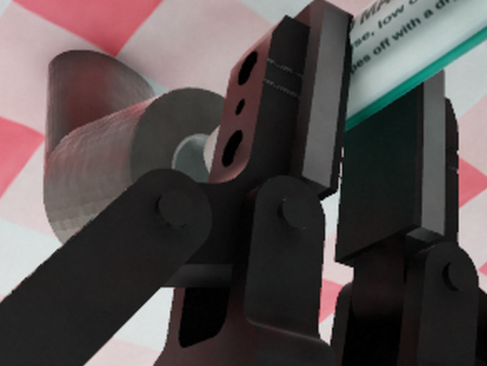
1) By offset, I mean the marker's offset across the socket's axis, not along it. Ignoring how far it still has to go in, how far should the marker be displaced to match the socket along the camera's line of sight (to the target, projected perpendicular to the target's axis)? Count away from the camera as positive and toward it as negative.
+4 mm
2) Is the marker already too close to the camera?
Yes
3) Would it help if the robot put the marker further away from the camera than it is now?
Yes
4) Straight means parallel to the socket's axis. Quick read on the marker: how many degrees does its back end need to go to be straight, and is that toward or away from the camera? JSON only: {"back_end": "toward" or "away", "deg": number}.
{"back_end": "away", "deg": 5}
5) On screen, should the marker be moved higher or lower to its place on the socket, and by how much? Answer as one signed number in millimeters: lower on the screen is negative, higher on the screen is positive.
-1 mm
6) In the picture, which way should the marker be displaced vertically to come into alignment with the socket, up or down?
Down
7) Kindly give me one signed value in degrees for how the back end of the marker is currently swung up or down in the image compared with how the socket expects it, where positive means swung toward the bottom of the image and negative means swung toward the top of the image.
-12°
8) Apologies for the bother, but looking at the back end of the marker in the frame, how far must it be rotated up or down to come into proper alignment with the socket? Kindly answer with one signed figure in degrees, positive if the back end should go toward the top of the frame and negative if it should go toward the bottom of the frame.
-12°
